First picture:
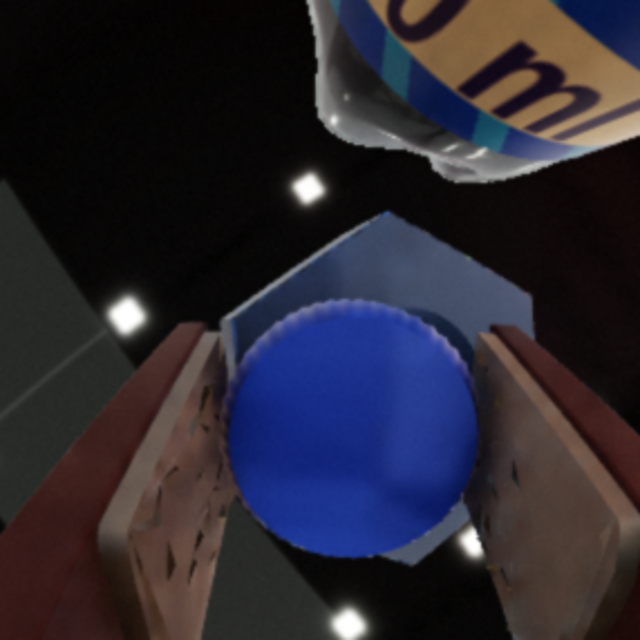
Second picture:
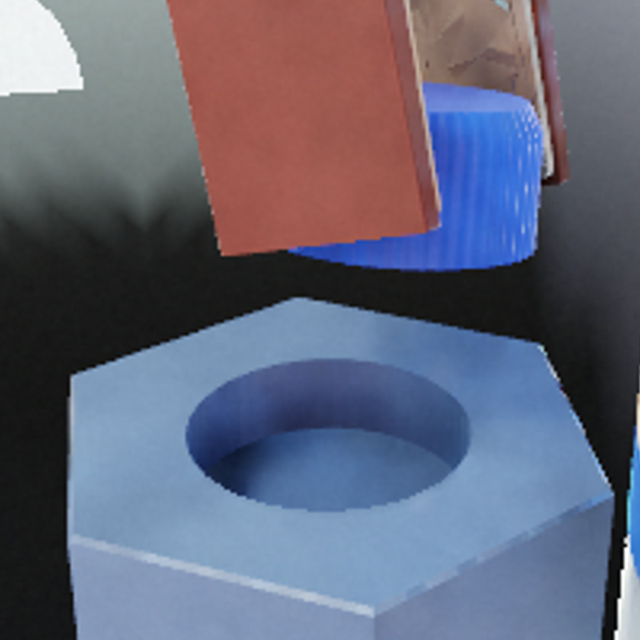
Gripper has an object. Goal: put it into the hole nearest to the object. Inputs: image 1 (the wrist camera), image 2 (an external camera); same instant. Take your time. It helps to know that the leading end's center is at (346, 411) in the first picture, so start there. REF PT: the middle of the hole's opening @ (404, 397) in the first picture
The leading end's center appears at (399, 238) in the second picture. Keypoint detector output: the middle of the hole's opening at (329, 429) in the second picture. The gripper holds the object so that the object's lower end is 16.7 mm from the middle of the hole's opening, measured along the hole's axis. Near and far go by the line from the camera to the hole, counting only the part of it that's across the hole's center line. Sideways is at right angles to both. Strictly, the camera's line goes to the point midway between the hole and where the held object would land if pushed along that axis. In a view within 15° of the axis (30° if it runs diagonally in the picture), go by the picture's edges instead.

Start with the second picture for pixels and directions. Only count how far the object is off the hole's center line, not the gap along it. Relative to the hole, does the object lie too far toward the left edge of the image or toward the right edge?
It lies too far toward the right edge.

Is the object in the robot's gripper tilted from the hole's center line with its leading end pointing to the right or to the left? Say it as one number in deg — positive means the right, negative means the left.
-2.5

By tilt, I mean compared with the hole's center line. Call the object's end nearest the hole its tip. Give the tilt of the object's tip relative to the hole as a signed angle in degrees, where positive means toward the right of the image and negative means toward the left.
-2.5°

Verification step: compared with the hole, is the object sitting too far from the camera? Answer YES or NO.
YES

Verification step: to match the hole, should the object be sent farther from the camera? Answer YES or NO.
NO

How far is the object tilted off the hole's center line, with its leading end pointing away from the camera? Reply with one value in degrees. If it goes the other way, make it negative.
-13.6

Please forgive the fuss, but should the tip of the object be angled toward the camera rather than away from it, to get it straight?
No
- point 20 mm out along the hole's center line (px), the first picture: (459, 415)
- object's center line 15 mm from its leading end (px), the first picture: (354, 442)
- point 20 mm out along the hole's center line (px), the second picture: (328, 265)
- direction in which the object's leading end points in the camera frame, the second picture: [-0.07, 0.96, 0.27]
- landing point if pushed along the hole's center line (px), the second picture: (396, 368)
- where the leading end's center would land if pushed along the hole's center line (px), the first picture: (317, 396)
